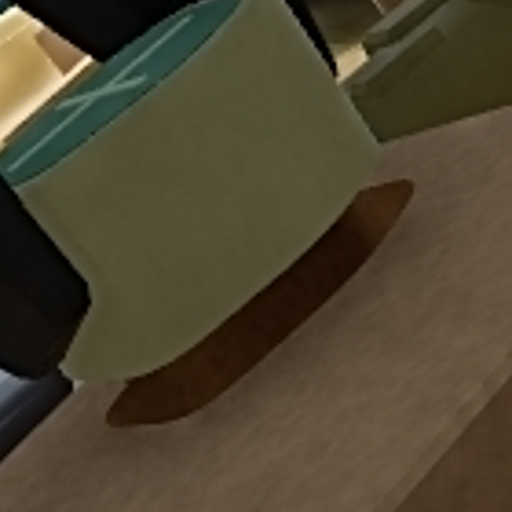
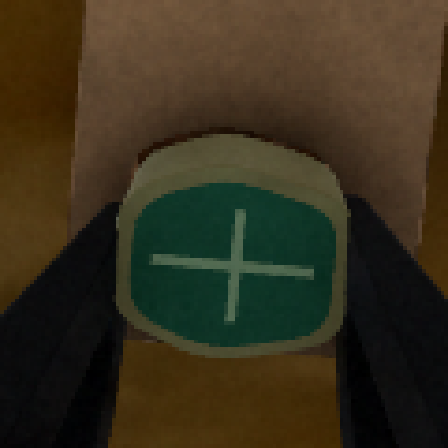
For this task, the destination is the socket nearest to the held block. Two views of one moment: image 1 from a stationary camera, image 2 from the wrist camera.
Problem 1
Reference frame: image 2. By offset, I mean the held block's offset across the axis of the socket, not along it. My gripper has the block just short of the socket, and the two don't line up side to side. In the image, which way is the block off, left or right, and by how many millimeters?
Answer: Right, 0.6 mm
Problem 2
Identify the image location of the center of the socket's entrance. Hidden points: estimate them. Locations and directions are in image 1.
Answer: (261, 300)
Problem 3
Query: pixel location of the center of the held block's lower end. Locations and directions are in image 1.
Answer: (225, 258)
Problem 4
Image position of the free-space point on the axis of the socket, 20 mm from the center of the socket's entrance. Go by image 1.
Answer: (106, 102)
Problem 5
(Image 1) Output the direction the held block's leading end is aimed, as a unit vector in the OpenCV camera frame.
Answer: [0.51, 0.73, 0.45]
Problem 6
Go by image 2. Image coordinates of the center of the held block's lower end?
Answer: (233, 219)
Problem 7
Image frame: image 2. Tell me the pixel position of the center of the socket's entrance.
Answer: (229, 210)
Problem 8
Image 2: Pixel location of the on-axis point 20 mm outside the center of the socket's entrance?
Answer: (227, 274)
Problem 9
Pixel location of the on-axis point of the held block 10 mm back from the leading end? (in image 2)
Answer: (232, 246)
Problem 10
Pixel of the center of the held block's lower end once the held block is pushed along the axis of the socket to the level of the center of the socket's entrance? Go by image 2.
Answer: (233, 206)
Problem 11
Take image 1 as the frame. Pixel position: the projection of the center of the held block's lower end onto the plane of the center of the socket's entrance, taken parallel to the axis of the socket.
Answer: (261, 303)
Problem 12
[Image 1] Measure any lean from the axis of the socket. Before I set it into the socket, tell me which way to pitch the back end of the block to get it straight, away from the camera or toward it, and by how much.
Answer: Away from the camera by 3°
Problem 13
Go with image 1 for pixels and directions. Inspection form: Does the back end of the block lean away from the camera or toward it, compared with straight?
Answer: The back end leans 3° toward the camera.
